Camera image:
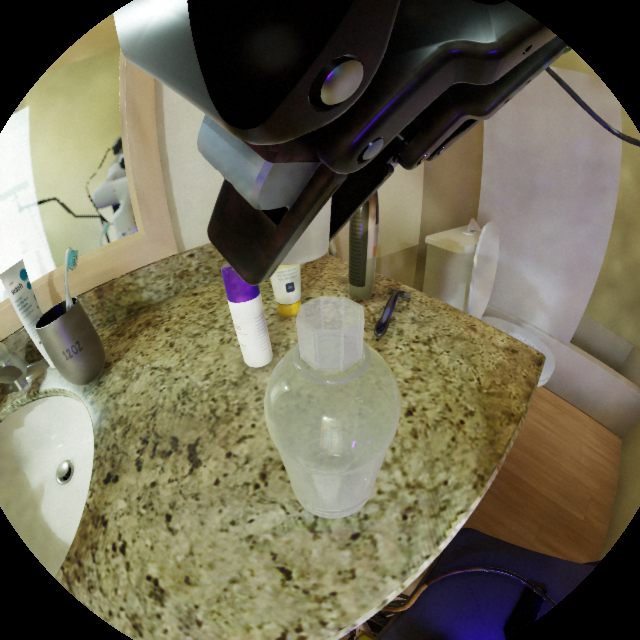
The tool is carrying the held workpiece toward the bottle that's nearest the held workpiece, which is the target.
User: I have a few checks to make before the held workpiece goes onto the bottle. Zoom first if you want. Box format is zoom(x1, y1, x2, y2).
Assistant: zoom(170, 180, 380, 390)
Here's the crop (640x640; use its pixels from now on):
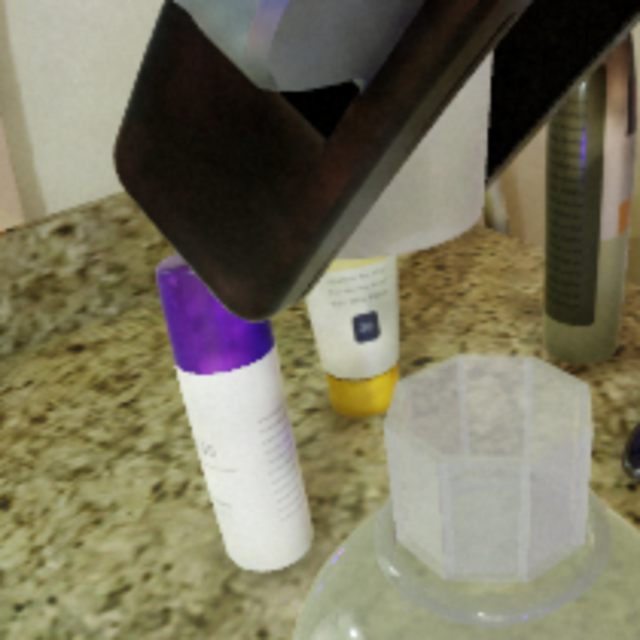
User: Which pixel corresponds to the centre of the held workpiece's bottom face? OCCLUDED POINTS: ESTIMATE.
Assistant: (341, 200)
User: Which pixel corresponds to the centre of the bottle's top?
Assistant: (489, 403)
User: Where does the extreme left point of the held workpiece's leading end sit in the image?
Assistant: (202, 203)
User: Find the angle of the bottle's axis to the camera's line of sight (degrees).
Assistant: 57°
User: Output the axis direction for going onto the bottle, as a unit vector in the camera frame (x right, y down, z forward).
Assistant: [0.05, 0.83, 0.56]
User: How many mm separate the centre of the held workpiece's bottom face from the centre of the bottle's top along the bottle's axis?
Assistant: 21.2 mm
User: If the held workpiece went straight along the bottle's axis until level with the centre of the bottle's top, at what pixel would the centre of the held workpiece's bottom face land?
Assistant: (363, 384)
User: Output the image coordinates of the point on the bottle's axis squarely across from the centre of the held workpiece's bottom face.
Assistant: (483, 209)
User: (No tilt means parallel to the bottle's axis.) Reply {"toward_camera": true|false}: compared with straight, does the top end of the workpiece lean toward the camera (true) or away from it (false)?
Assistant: {"toward_camera": true}
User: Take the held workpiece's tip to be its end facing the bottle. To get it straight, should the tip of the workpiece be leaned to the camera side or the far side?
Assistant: Lean it 4° to the camera side.
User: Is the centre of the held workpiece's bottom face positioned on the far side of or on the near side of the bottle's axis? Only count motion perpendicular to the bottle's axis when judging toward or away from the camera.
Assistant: Far side
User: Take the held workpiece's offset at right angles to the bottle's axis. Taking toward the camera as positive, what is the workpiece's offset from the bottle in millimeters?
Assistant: -6.1 mm
